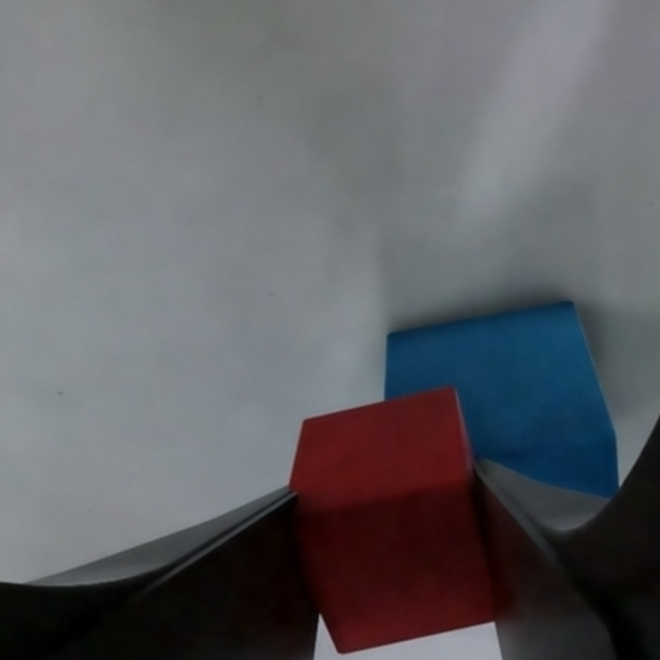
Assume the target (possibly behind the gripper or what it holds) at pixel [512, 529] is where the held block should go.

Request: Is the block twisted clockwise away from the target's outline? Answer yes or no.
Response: No
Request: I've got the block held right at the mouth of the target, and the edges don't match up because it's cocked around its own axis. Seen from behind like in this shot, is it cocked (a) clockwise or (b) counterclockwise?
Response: b
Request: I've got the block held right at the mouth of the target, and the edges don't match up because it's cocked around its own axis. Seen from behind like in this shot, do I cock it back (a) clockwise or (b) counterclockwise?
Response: a
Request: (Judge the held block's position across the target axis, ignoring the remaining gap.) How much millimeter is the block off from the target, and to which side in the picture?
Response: 22.4 mm to the left
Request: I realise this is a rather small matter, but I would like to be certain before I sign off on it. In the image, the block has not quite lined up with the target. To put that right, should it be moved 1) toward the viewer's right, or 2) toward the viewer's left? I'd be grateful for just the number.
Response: 1
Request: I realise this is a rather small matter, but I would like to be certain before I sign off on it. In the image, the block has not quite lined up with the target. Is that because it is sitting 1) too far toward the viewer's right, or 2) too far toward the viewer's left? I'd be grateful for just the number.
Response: 2
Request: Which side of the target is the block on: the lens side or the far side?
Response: the lens side
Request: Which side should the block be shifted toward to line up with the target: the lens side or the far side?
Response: the far side
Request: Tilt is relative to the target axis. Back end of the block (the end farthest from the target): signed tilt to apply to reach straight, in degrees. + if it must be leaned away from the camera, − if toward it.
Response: 11°
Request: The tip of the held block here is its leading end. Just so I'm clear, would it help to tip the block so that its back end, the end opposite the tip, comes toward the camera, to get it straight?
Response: No
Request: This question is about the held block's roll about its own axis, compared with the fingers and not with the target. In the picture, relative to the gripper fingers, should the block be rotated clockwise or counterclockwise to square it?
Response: It should be rotated clockwise.
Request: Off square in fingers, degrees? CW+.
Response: -9°
